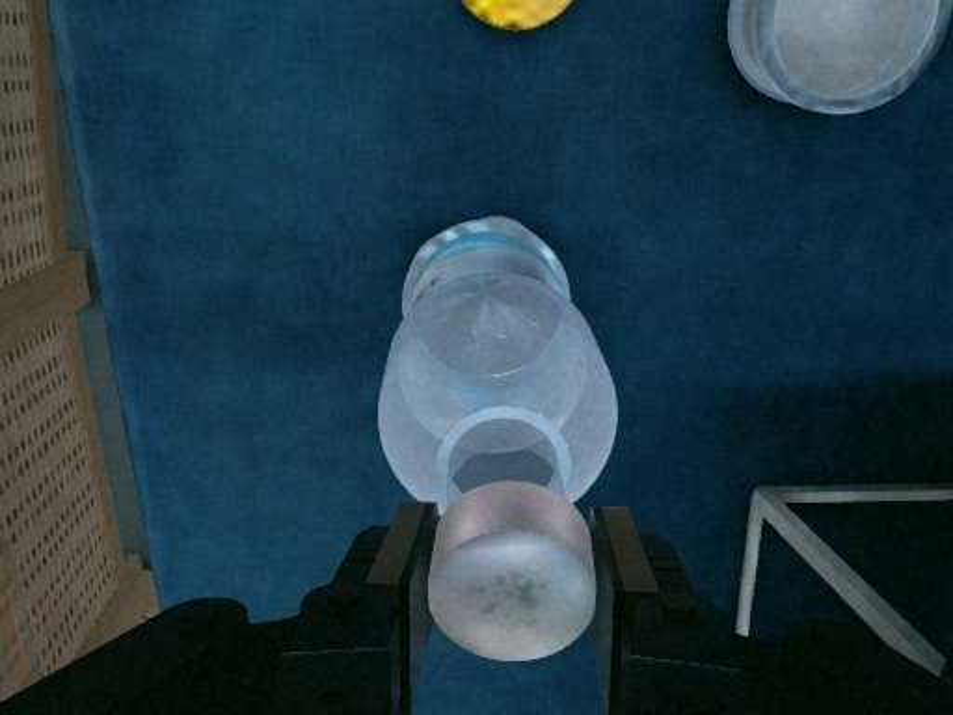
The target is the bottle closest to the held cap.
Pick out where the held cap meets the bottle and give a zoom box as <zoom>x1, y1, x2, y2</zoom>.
<zoom>280, 320, 620, 660</zoom>
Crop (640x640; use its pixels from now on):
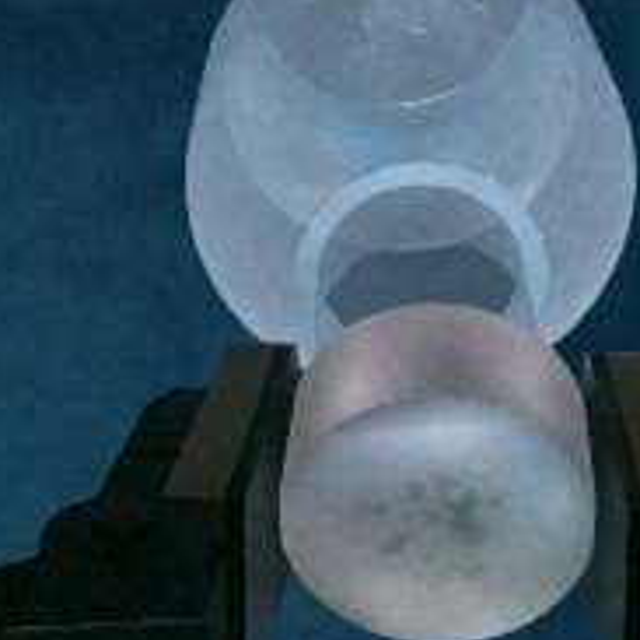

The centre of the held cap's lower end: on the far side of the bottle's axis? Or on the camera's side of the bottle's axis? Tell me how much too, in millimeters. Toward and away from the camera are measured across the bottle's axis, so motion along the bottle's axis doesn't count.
Camera's side, 0.5 mm

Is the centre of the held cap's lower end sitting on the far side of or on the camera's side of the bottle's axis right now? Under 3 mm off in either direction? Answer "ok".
ok

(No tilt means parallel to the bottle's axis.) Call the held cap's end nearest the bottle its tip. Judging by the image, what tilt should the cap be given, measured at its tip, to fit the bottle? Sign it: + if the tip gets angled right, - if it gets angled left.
-4°

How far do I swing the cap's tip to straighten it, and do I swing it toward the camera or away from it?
3°, away from the camera
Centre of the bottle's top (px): (420, 279)
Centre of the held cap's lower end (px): (438, 426)
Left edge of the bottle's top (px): (291, 292)
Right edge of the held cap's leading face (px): (586, 419)
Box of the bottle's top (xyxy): [291, 161, 547, 390]
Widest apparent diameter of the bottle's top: 257 px
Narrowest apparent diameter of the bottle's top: 226 px
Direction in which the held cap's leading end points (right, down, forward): [0.05, -0.43, 0.90]
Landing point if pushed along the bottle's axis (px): (422, 275)
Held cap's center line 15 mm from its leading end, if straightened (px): (447, 520)
